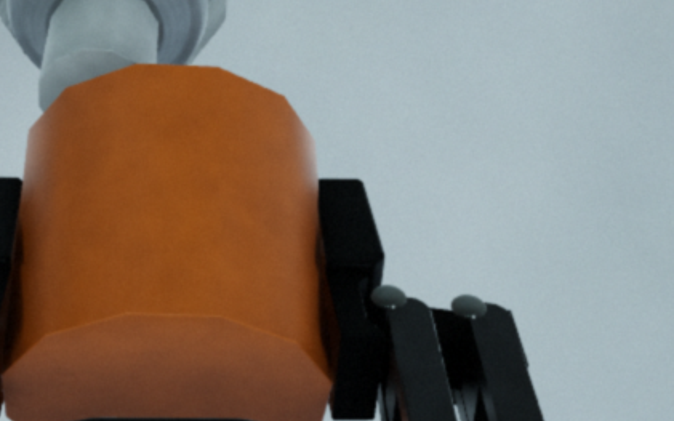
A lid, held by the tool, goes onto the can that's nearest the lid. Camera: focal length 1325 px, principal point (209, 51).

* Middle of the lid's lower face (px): (171, 157)
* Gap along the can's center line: 1.2 cm
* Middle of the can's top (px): (96, 97)
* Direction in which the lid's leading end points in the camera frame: [0.00, -0.74, 0.68]
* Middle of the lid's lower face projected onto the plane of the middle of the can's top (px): (173, 109)
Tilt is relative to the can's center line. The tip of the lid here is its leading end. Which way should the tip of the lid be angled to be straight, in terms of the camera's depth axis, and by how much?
Away from the camera, 14°
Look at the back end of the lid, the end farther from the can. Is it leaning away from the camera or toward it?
Away
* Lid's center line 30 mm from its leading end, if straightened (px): (165, 297)
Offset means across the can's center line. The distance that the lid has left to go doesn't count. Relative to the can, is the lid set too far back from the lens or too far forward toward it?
Too far back from the lens, 1 mm.
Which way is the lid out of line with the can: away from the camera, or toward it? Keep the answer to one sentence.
It is out of line away from the camera.
